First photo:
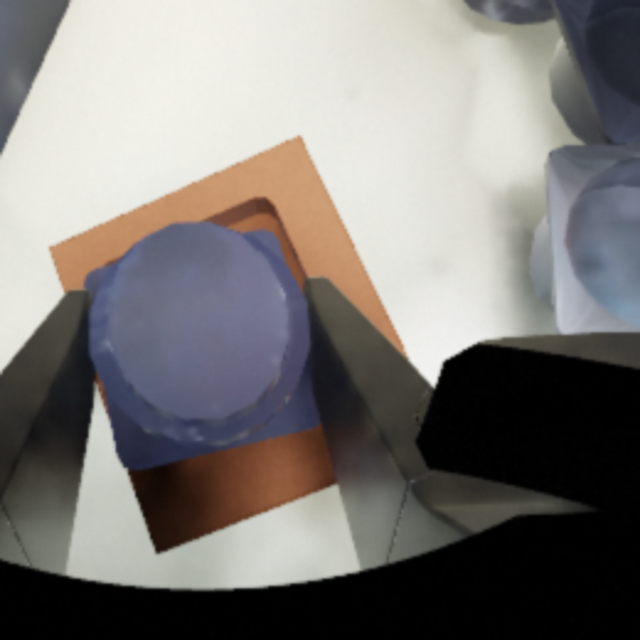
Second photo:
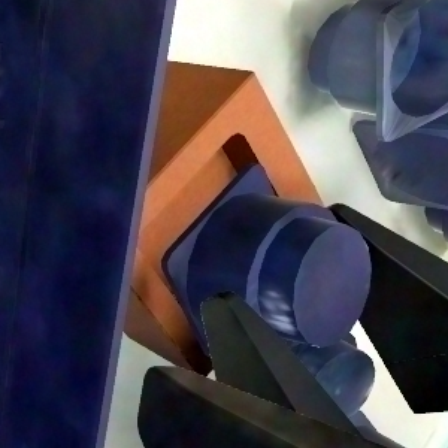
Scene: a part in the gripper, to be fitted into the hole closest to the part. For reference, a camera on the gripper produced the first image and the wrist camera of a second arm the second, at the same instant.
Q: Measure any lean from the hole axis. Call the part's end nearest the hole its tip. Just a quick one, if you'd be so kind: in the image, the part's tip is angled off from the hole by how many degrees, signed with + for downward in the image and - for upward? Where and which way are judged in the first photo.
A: +3°
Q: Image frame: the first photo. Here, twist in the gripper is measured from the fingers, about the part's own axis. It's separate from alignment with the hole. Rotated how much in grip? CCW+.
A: +11°
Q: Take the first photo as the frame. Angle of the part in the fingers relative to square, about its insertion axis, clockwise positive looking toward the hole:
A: -11°
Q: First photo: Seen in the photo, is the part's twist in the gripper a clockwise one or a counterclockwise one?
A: It's a counterclockwise twist.
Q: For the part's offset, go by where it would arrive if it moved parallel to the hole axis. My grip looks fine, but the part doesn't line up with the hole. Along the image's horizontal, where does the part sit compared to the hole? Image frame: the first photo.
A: To the left of it.
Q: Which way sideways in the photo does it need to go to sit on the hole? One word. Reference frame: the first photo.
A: right
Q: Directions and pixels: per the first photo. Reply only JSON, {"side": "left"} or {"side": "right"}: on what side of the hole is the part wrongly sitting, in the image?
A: {"side": "left"}
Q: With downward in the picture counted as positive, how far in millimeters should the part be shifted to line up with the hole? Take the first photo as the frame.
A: -7.1 mm
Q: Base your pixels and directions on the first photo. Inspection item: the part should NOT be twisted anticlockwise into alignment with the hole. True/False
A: False
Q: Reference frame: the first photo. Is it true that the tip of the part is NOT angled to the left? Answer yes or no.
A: no
